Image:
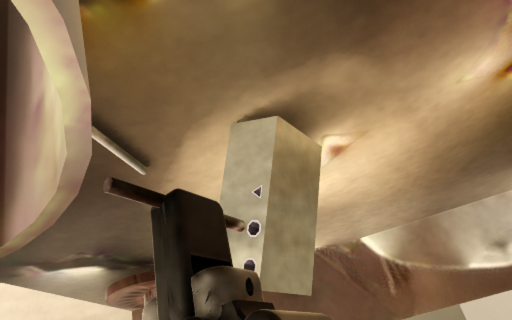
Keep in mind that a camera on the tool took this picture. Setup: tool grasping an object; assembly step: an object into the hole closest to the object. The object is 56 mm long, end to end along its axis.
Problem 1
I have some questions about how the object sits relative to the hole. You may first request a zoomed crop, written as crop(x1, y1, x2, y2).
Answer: crop(200, 200, 300, 300)
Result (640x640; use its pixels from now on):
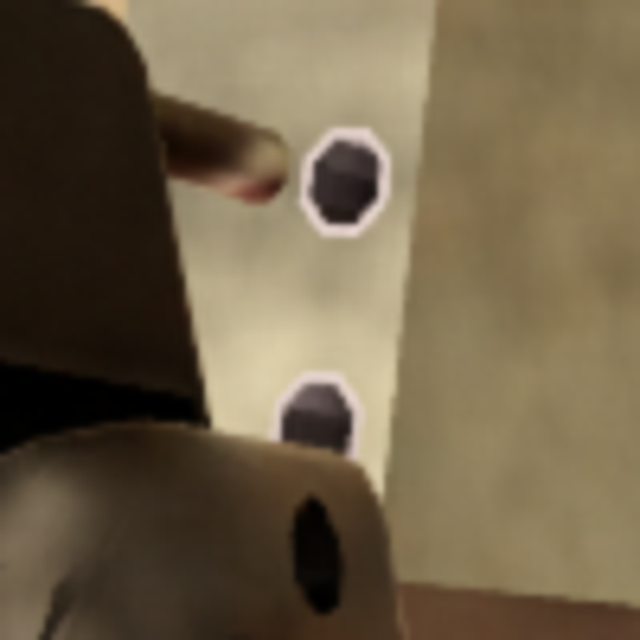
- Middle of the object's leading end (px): [262, 167]
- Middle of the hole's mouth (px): [345, 181]
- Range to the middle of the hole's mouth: 16.4 cm
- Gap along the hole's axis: 14 mm
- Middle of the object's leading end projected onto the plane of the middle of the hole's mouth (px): [402, 207]
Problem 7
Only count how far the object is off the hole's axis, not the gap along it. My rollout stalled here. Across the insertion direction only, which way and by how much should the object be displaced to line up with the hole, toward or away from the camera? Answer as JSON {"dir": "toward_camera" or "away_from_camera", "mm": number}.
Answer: {"dir": "away_from_camera", "mm": 5}
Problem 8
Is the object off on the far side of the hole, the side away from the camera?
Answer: No
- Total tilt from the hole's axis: 2.4°
